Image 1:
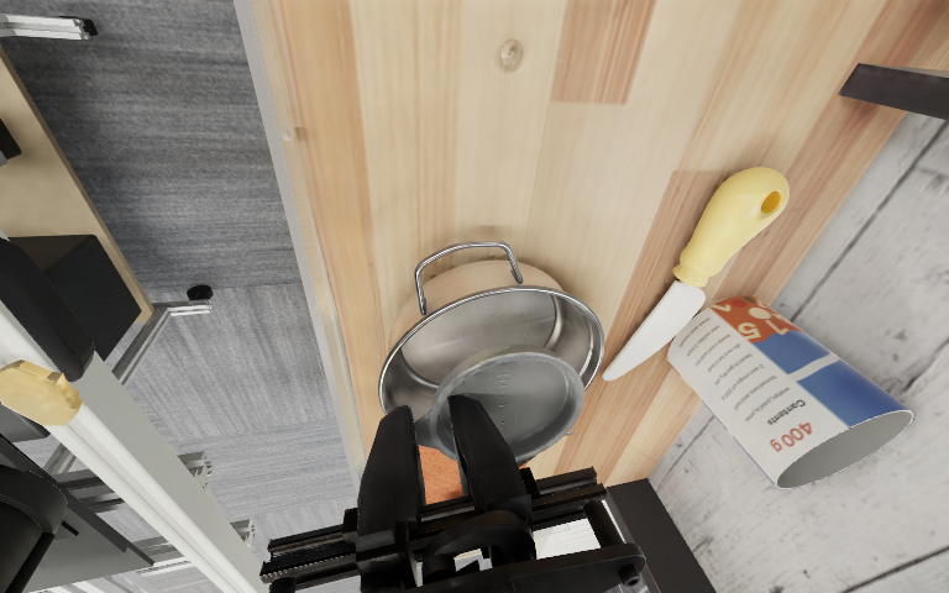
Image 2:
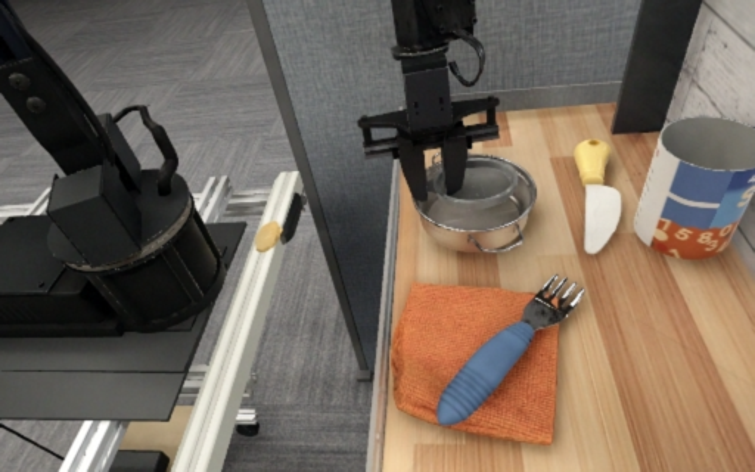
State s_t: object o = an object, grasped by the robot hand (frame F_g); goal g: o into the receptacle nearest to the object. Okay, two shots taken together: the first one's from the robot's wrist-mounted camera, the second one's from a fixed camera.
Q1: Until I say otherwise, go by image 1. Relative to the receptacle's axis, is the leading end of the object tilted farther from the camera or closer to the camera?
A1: Farther

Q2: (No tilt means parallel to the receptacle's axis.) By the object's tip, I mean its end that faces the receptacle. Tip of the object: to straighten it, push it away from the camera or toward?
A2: Toward

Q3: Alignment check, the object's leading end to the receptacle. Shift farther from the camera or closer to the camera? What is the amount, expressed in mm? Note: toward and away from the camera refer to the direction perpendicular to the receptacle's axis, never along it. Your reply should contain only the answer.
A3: Closer, 5.5 mm

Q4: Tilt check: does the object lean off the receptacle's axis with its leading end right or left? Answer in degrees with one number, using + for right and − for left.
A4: 0
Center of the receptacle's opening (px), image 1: (497, 381)
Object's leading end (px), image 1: (503, 400)
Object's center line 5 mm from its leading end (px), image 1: (507, 409)
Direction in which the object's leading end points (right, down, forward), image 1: [-0.20, -0.52, 0.83]
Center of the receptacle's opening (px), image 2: (472, 189)
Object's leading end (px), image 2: (475, 187)
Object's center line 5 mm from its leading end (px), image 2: (474, 182)
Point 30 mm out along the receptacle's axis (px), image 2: (472, 158)
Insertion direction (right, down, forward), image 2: [0.14, 0.71, 0.69]
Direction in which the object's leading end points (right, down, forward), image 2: [0.17, 0.78, 0.60]
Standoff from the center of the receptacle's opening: 6.0 mm
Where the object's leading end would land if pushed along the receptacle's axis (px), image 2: (475, 193)
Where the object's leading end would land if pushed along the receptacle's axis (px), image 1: (499, 389)

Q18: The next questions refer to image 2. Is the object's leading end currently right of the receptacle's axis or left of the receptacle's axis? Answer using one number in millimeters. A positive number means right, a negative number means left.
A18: 1.9

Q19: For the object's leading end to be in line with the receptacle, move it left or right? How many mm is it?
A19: Left, 1.9 mm

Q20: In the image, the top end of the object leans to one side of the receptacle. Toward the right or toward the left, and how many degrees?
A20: Toward the left, 3°

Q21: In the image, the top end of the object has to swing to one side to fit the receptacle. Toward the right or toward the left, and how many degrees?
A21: Toward the right, 3°
